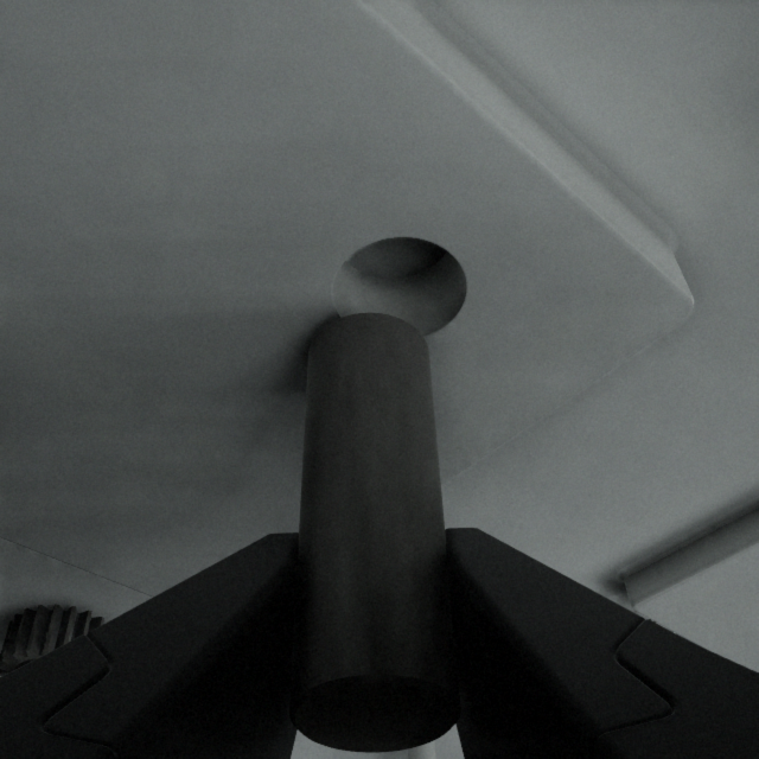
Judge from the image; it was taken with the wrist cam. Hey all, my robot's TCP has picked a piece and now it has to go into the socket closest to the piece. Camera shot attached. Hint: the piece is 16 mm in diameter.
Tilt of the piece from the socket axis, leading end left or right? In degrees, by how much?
1 degree right
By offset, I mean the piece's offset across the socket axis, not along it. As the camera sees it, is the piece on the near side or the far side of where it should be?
the far side
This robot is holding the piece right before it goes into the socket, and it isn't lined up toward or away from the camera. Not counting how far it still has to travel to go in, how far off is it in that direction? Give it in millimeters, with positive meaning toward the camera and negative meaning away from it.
-9 mm
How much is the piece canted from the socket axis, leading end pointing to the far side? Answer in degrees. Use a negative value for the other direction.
0
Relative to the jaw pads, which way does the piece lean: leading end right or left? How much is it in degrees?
0 degrees
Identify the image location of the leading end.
(368, 355)
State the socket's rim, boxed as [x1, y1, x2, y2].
[334, 238, 465, 342]
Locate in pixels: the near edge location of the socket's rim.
(397, 238)
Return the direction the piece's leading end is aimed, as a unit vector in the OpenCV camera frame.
[-0.02, -0.71, 0.71]
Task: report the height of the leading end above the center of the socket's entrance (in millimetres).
2
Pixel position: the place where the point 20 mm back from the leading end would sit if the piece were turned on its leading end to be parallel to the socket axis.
(374, 473)
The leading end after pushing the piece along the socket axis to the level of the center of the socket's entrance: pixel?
(368, 347)
